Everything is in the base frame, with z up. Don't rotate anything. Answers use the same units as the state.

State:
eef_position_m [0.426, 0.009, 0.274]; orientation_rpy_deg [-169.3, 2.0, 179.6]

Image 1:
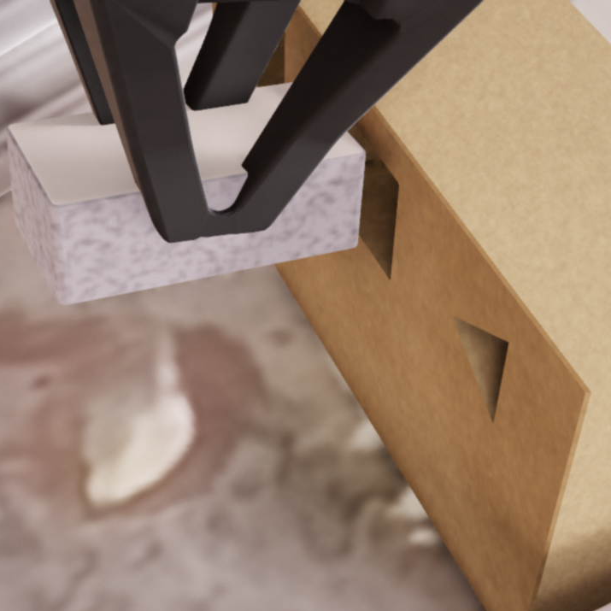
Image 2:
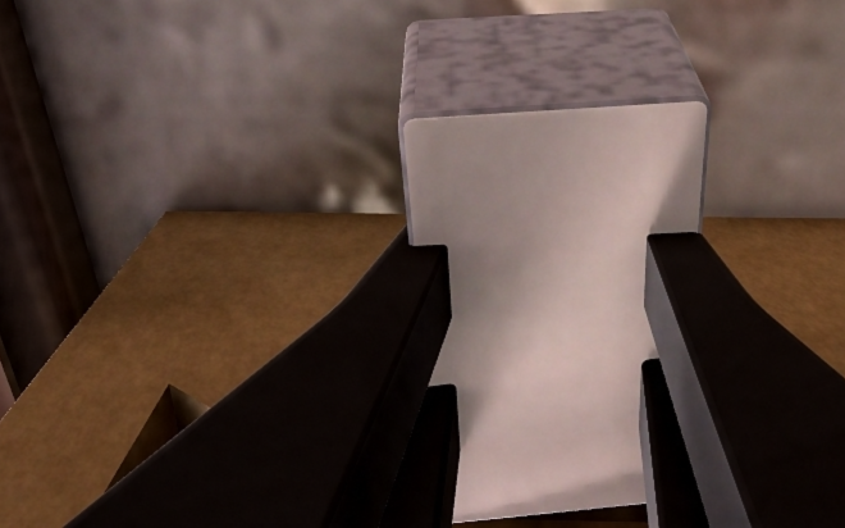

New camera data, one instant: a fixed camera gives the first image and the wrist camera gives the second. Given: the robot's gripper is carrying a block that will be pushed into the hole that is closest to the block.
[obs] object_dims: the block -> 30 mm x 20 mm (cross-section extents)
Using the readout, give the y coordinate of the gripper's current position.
0.009 m
